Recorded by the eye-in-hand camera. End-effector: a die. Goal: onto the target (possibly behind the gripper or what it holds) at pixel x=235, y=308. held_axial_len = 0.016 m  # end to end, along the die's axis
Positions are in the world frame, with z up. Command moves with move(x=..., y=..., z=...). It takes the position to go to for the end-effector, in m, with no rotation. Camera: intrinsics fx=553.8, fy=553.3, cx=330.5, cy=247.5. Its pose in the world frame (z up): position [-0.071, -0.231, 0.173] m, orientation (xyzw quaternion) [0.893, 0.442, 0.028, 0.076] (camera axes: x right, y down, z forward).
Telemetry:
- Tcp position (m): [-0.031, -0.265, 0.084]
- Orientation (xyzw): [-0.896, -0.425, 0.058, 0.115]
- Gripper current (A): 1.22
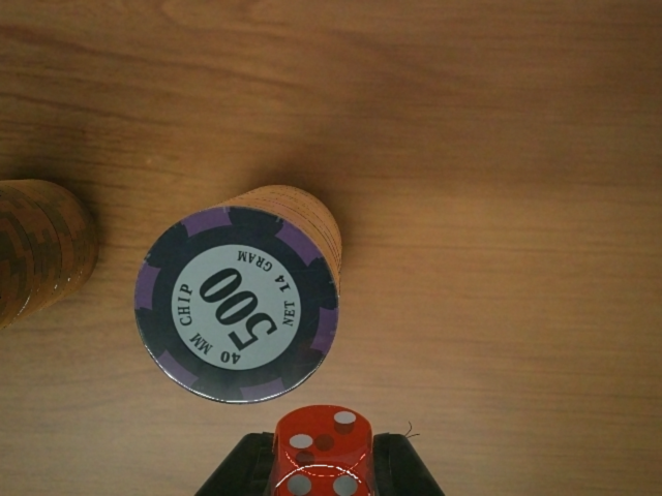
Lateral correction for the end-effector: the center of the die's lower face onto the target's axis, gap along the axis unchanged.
move(x=-0.059, y=-0.266, z=0.084)

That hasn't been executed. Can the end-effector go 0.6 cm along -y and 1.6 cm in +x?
move(x=-0.015, y=-0.271, z=0.084)
